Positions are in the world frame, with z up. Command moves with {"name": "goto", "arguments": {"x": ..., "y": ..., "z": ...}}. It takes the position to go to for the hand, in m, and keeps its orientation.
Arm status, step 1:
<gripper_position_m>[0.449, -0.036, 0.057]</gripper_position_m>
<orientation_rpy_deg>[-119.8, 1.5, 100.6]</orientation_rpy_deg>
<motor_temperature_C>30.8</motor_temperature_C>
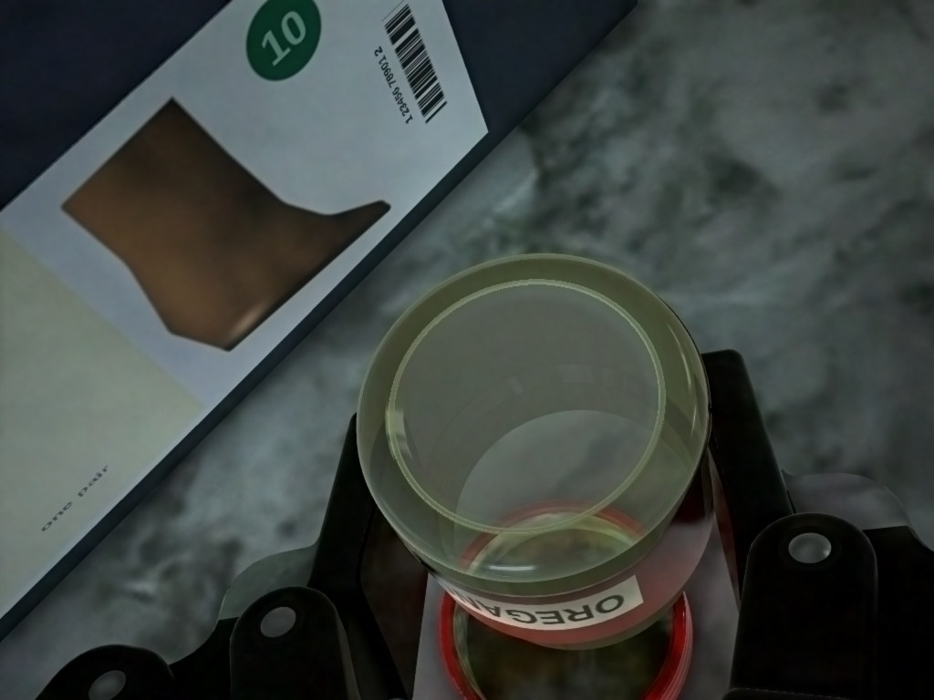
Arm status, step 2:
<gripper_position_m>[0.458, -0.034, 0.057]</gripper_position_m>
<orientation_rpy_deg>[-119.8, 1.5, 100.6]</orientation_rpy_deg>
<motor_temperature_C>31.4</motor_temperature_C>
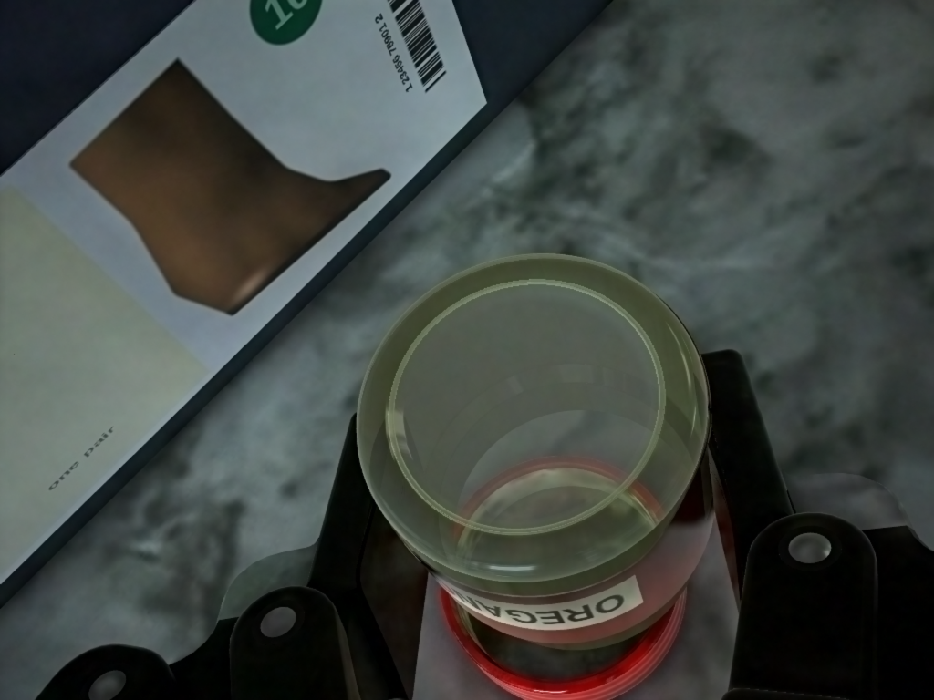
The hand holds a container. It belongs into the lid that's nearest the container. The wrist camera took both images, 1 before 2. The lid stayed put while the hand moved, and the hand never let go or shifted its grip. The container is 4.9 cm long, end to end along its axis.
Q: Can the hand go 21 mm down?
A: {"name": "goto", "arguments": {"x": 0.458, "y": -0.034, "z": 0.036}}
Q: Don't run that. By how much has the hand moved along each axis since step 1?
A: [0.009, 0.002, 0.000]
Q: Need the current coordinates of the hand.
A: [0.458, -0.034, 0.057]
